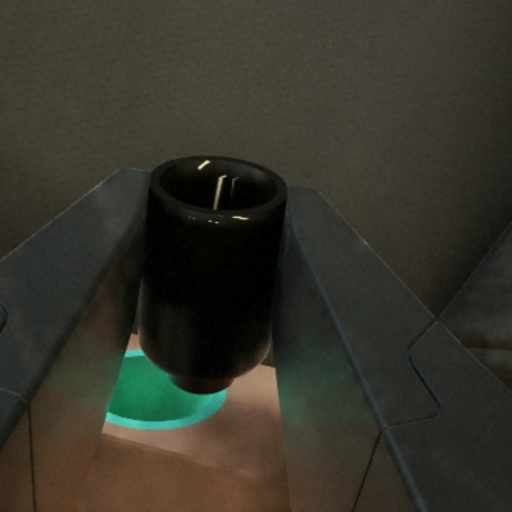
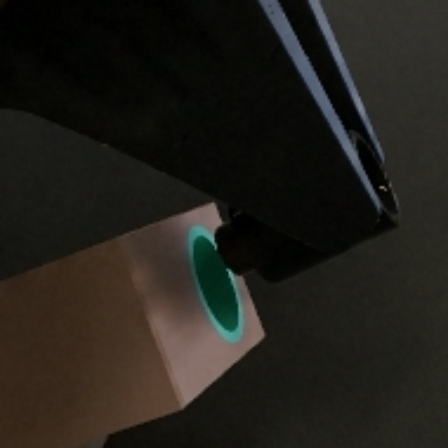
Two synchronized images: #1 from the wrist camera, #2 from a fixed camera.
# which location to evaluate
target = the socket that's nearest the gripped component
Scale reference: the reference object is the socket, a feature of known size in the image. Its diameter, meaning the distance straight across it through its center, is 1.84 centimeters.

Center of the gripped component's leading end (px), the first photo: x=201, y=375
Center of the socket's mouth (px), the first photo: x=150, y=386
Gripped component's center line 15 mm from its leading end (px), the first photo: x=209, y=282
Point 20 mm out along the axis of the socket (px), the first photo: x=161, y=262
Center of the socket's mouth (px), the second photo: x=216, y=283
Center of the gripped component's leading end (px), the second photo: x=227, y=252
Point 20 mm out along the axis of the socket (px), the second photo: x=317, y=246
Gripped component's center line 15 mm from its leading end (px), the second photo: x=302, y=215
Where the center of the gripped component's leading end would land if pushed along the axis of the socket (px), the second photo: x=192, y=265
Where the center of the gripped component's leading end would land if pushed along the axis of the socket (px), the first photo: x=196, y=417

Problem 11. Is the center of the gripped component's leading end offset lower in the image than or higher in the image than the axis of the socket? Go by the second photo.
Higher

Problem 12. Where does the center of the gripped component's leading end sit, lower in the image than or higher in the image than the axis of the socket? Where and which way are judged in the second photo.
Higher

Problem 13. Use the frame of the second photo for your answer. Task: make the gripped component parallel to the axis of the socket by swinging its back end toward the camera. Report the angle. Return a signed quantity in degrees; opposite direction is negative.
-1

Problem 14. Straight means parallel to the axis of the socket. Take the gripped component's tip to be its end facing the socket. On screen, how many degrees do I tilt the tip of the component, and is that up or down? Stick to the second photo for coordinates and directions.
6°, up

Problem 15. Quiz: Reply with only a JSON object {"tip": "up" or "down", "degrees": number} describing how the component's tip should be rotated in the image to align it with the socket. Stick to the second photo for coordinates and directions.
{"tip": "up", "degrees": 6}

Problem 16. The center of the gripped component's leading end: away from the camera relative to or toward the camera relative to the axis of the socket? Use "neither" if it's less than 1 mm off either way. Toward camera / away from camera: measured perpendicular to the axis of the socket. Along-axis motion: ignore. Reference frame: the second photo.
Toward

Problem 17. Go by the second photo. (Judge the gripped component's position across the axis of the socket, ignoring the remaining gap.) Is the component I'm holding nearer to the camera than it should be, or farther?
It's nearer than it should be.

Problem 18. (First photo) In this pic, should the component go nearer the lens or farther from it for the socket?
Farther

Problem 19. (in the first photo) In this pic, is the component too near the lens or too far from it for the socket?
Too near

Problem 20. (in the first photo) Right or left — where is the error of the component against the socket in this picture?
Right

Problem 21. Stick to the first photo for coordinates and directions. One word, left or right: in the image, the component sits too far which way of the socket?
right
